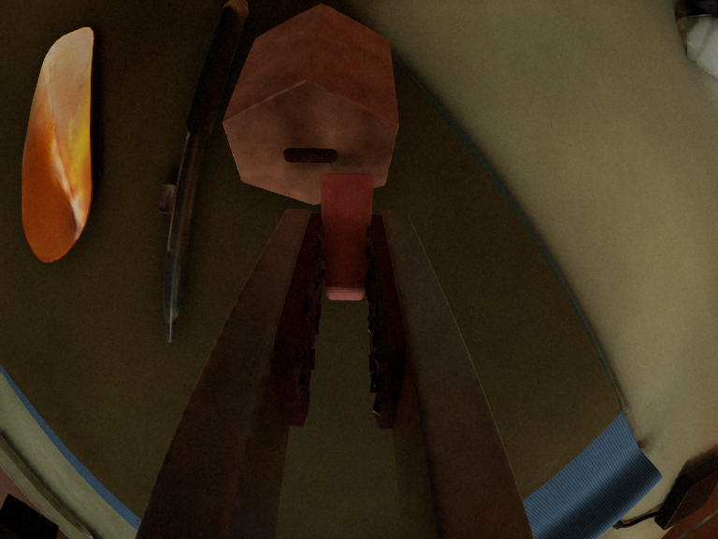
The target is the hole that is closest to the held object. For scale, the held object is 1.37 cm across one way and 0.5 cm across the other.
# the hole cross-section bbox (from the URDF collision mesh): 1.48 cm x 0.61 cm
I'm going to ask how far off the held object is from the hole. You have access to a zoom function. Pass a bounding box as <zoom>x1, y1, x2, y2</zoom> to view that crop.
<zoom>220, 120, 510, 410</zoom>
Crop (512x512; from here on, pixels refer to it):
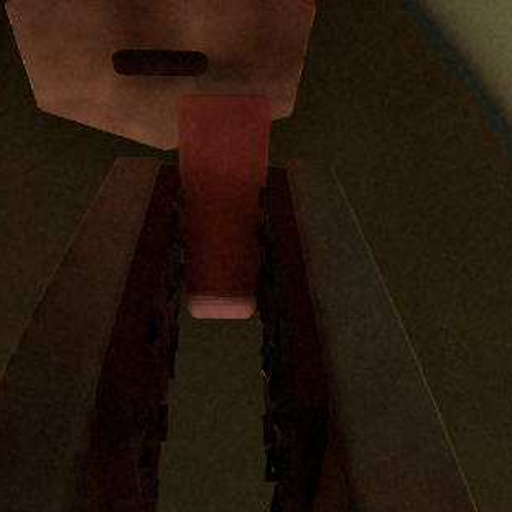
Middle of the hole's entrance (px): (160, 63)
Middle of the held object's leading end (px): (224, 102)
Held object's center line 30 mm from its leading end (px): (221, 282)
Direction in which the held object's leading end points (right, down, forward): [-0.01, -0.86, 0.51]
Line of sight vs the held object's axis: 44°
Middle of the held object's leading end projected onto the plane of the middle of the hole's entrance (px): (225, 62)
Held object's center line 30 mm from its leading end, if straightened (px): (220, 297)
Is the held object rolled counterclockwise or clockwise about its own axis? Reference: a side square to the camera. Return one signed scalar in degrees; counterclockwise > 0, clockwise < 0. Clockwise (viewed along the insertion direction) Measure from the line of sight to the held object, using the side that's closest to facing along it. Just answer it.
1
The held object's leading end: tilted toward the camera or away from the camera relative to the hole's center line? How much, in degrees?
Away, 9°
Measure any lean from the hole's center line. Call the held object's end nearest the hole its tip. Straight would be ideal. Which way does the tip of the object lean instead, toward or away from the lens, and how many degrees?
Away from the lens, 9°
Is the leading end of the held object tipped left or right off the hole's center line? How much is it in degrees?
0°
